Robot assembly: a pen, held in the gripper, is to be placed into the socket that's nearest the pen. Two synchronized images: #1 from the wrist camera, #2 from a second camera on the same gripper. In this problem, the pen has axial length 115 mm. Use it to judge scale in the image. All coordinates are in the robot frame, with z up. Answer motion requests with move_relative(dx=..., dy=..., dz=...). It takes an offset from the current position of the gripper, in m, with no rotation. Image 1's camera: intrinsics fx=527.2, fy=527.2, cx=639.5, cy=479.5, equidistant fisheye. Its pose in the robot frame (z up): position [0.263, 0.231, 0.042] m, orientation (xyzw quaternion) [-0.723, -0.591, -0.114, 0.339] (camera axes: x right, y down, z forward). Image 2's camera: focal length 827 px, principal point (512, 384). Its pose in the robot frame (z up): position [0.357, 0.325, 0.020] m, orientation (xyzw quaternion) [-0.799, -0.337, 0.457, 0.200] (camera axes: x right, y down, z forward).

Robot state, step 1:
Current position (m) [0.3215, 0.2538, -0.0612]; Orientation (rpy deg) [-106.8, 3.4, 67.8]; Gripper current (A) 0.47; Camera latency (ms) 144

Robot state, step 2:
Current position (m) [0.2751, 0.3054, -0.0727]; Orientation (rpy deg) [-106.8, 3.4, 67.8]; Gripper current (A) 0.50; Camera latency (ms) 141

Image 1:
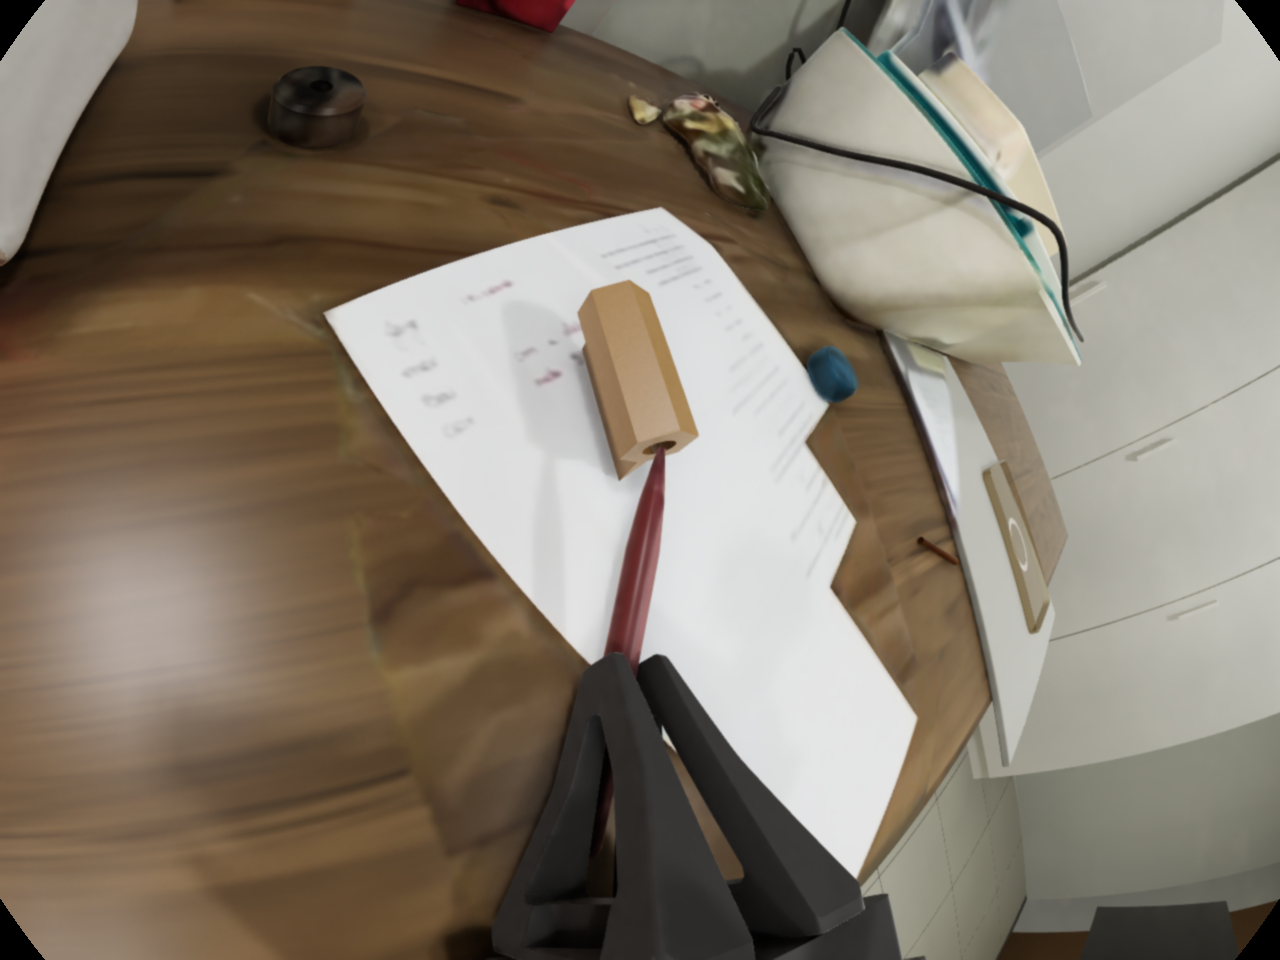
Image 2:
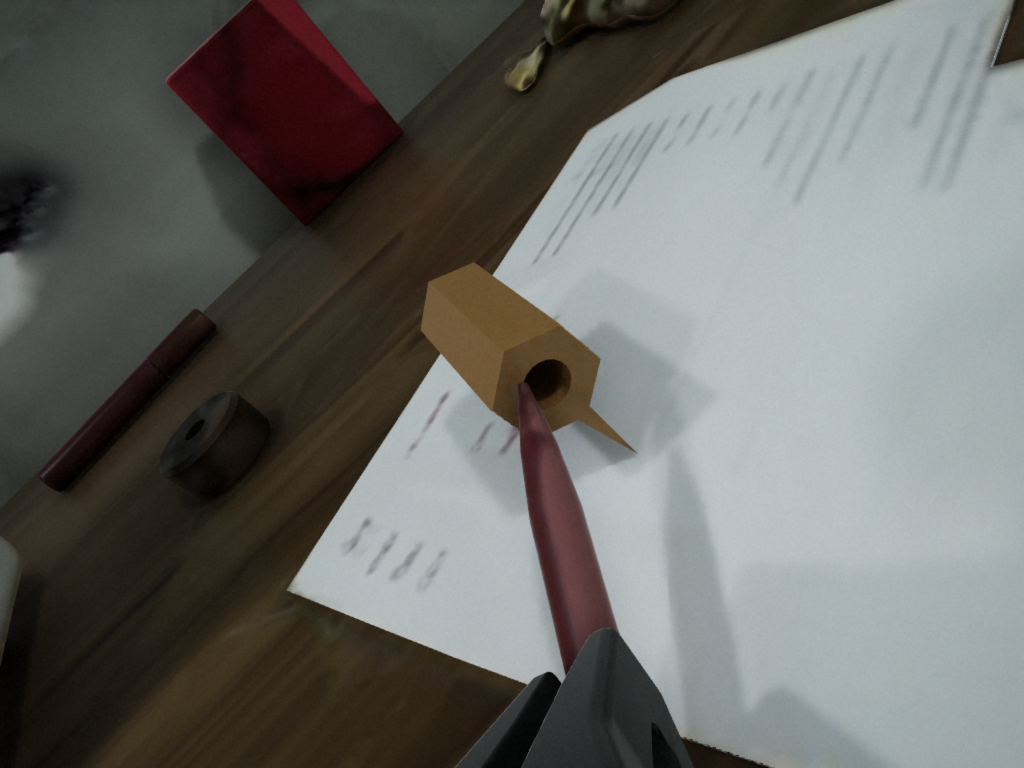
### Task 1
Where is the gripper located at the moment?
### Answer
[0.2751, 0.3054, -0.0727]
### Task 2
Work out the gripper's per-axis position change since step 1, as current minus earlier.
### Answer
[-0.0464, 0.0516, -0.0115]
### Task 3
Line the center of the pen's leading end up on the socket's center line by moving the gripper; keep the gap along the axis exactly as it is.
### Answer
move_relative(dx=0.0000, dy=0.0035, dz=-0.0050)
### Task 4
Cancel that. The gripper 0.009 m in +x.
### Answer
move_relative(dx=0.0090, dy=0.0000, dz=0.0000)
